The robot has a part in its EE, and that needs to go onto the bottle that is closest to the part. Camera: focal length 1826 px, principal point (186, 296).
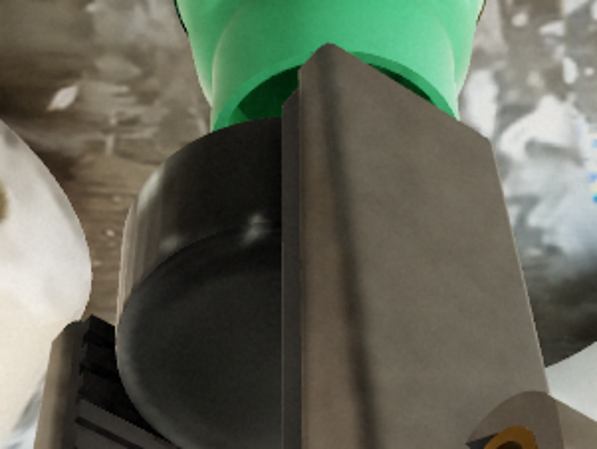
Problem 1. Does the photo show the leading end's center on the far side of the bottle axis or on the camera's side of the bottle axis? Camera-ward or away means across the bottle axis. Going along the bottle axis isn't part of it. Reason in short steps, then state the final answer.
Leading end at (290, 250), bottle at (335, 157)
Gap along the axis ≈ 13.7 mm
Pushed straight on, it lands at (290, 172)
Its miss has a component of 14.9 px away from the camera
Scale that way ≈ 7.22 px/mm
Offset = 14.9 / 7.22 = 2.1 mm
So: far side

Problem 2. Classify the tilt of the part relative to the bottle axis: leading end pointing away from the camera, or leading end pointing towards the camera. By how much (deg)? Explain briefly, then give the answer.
Leading end at (290, 250)
10 mm back along its center line: (290, 313)
If it were straight, that would be at (290, 313)
The difference has a component of 0.5 px away from the camera
At about 7.36 px/mm, that's 0.5 / 7.36 = 0.1 mm
Its rear end leans asin(0.1 / 10) = 1° that way, so its leading end points towards the camera
So: towards, 1°

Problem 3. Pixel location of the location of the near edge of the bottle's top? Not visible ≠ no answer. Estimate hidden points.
(334, 49)

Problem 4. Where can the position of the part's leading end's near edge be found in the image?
(286, 113)

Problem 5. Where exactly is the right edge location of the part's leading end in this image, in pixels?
(459, 247)

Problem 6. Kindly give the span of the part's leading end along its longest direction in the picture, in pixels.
336 px

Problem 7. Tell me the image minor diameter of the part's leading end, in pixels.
257 px

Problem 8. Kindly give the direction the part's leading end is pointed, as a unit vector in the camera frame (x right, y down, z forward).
[0.04, -0.66, 0.75]

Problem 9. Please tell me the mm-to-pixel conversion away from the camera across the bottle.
7.3
